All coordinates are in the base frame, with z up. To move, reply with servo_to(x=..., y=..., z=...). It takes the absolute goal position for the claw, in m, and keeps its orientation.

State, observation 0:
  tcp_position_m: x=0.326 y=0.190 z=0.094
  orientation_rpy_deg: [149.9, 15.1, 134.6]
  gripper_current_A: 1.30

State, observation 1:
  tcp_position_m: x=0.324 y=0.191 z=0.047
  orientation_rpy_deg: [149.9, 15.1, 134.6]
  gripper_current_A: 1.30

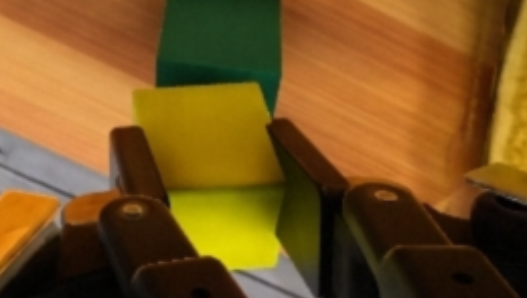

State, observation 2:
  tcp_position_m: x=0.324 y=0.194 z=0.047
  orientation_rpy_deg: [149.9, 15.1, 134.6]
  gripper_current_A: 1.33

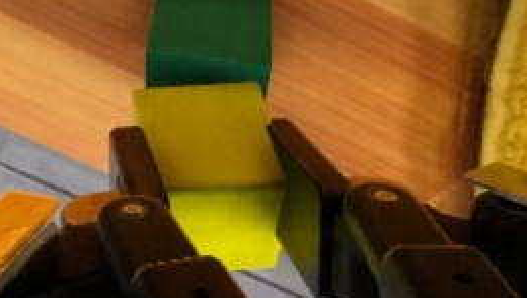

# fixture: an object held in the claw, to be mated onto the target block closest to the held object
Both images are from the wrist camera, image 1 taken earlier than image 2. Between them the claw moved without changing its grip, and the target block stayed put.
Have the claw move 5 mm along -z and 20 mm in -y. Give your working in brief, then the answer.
Now at x=0.324 y=0.194 z=0.047
Move by x=0.000 y=-0.020 z=-0.005
x: 0.324 + 0.000 = 0.324
y: 0.194 - 0.020 = 0.174
z: 0.047 - 0.005 = 0.042
Final answer: servo_to(x=0.324, y=0.174, z=0.042)
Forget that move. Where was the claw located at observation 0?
x=0.326 y=0.190 z=0.094
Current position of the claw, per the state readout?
x=0.324 y=0.194 z=0.047
